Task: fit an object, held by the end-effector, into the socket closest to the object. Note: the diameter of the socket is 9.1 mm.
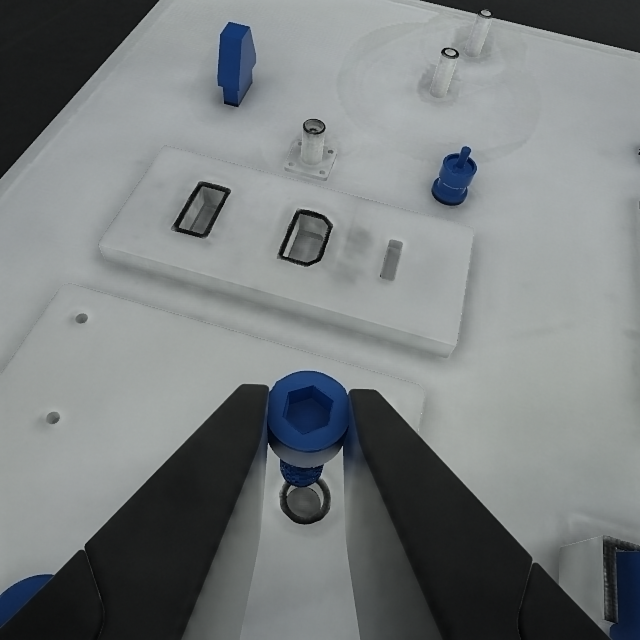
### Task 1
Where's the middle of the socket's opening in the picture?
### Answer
[305, 497]
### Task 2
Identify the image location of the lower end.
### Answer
[301, 466]
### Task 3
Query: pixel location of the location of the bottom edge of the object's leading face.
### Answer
[301, 488]
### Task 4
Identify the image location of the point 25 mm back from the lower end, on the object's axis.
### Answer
[307, 416]
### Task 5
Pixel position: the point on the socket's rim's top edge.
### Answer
[305, 478]
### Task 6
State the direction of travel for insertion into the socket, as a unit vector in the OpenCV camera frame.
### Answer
[-0.09, 0.52, 0.85]
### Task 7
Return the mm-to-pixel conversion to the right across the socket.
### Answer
4.0
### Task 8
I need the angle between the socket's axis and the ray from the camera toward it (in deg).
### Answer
12 degrees
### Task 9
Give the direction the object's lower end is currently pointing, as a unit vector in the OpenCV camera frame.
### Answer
[-0.07, 0.54, 0.84]
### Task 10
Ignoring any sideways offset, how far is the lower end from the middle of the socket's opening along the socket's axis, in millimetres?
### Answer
Can't tell exactly from nearly end-on: probably 30 to 44 mm. A look from the side would settle it.
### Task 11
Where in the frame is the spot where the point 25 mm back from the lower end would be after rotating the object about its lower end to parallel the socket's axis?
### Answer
[311, 419]
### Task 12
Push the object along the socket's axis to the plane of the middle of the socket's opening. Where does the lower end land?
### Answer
[293, 504]
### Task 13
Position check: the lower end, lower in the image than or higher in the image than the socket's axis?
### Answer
Lower
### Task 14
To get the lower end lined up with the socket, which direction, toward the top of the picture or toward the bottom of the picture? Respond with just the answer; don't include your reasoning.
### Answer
Up
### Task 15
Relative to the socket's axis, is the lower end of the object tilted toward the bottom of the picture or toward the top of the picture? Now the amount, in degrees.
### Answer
Down, 1 degree
